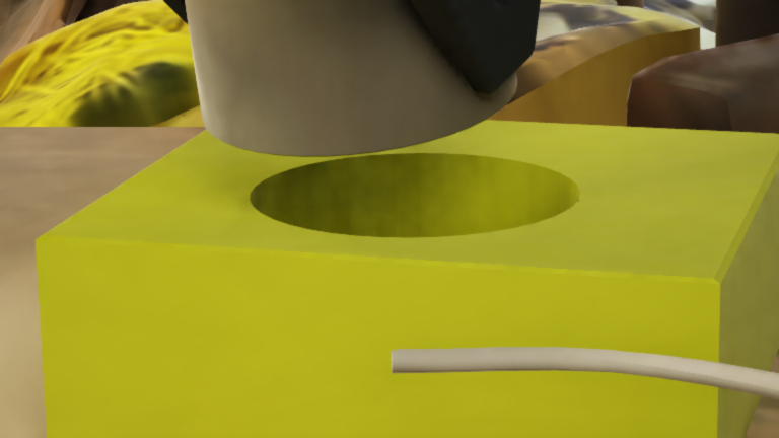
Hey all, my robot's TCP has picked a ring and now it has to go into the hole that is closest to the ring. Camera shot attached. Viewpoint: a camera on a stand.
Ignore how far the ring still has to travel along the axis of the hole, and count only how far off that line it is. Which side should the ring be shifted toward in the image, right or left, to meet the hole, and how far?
Right, 9.4 mm
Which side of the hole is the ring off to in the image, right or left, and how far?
Left, 9.4 mm
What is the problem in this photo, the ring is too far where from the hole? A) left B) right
A
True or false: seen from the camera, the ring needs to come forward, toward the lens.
True
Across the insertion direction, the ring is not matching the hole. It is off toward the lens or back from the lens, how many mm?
Back from the lens, 2.5 mm.
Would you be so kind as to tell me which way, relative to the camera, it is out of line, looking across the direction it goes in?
Away from the camera
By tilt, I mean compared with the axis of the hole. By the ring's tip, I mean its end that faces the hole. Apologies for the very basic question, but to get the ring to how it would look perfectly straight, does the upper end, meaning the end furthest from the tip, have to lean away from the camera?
Yes
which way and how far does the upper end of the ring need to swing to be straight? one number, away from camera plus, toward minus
+7°
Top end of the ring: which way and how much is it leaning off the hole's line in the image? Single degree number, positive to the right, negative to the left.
-5°
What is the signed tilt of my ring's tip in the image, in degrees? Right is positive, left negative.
5°
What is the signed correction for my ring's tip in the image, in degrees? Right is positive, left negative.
-5°
